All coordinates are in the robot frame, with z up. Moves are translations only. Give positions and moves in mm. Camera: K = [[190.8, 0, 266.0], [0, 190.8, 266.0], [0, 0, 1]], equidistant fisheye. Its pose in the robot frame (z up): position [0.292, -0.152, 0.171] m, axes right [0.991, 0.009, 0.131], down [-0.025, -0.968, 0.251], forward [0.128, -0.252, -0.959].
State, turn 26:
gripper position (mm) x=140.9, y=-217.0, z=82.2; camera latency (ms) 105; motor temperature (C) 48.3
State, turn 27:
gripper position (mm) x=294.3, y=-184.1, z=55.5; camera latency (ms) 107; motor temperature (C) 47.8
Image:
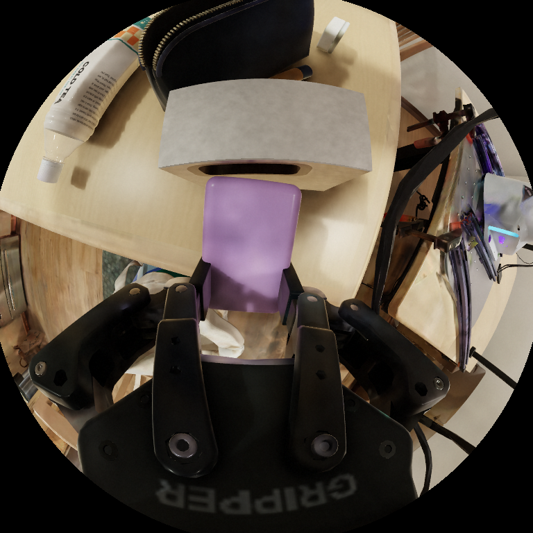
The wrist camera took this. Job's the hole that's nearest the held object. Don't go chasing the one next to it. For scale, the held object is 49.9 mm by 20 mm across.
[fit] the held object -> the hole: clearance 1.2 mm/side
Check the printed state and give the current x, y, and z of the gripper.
x=294.3, y=-184.1, z=55.5

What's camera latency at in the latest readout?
107 ms
